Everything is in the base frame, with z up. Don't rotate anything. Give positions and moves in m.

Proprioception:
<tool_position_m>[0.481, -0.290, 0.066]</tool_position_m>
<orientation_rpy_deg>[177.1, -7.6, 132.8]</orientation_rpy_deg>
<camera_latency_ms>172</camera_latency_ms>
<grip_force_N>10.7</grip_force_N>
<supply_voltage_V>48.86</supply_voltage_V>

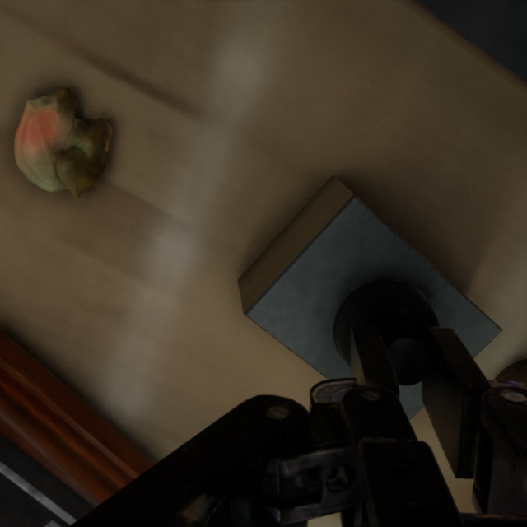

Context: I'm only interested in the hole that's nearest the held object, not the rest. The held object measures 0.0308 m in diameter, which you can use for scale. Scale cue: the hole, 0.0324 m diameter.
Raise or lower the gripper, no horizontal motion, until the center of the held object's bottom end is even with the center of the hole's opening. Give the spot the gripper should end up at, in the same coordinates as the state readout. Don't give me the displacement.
[0.481, -0.290, 0.062]
